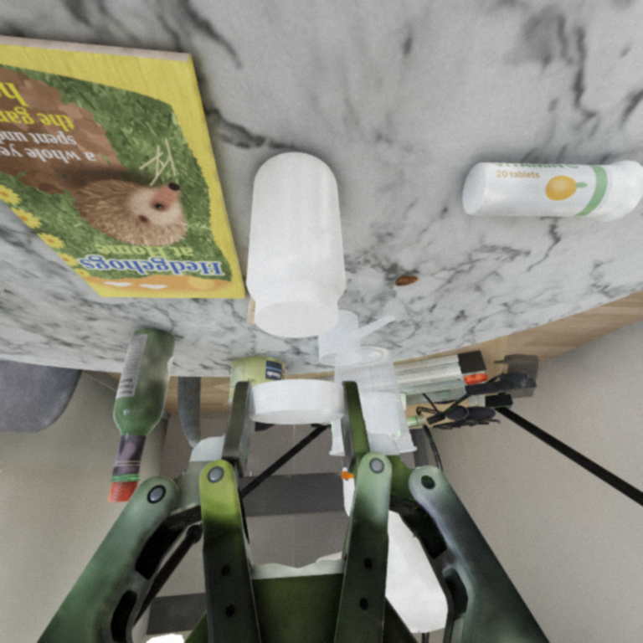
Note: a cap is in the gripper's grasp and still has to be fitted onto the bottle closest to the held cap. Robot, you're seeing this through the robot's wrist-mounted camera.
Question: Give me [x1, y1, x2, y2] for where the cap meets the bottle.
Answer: [190, 260, 380, 450]
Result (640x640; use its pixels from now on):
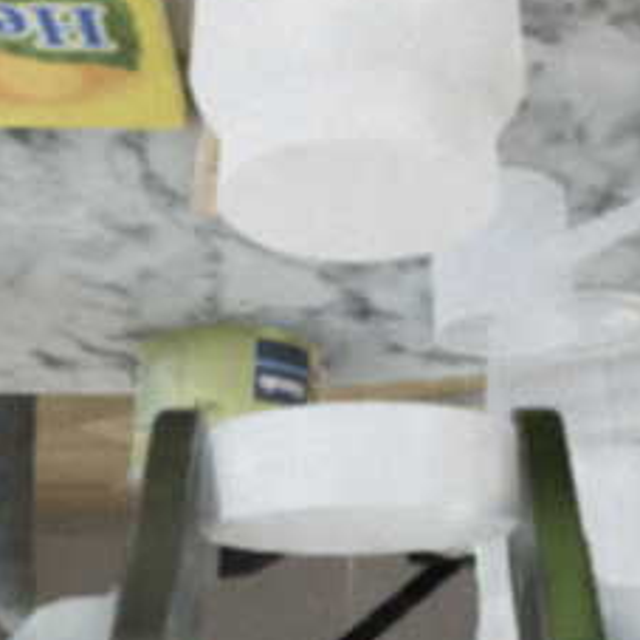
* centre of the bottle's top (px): [360, 206]
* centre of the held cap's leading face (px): [363, 442]
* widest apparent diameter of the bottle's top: 284 px
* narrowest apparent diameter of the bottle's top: 126 px
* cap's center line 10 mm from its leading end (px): [363, 512]
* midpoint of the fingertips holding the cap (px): [362, 432]
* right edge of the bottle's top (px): [499, 205]
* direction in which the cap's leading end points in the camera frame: [-0.03, -0.91, 0.42]
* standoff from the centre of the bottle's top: 30.5 mm
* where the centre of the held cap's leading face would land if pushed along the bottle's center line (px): [361, 252]
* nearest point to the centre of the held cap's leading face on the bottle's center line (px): [361, 411]
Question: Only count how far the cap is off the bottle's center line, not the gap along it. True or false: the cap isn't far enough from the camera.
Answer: False
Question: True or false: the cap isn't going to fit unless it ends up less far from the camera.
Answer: True
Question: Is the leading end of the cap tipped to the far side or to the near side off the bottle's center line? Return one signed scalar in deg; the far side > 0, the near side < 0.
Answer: -1
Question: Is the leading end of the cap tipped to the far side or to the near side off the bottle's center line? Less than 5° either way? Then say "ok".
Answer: ok
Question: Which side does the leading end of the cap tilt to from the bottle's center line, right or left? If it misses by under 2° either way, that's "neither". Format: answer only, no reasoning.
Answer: neither
